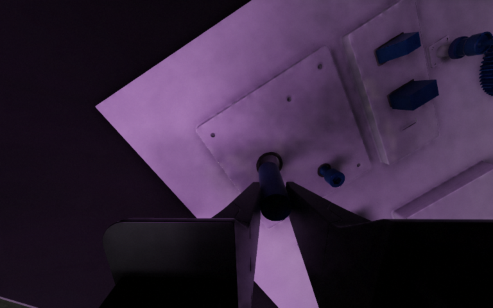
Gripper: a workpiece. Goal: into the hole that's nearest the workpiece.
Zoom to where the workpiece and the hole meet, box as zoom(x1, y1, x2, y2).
zoom(230, 120, 330, 220)
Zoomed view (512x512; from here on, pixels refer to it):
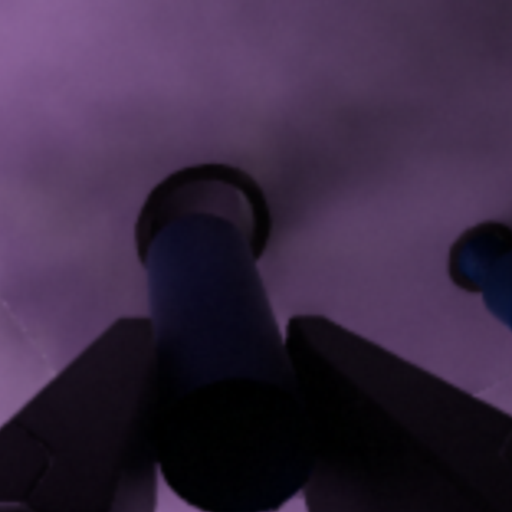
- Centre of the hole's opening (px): [203, 230]
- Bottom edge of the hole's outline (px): [201, 280]
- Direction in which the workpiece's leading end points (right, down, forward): [0.04, -0.29, 0.96]
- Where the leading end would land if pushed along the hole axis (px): [187, 244]
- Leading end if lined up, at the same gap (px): [215, 248]
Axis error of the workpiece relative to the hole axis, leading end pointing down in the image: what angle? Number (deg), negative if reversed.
2
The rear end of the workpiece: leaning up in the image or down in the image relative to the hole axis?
Up
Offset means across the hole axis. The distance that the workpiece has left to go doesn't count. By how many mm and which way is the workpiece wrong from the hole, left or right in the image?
2 mm left
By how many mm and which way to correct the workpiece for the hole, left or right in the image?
2 mm right
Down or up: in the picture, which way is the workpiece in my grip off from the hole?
down
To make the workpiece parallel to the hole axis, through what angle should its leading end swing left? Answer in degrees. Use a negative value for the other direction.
10
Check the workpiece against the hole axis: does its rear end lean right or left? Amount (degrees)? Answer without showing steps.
Left, 10°
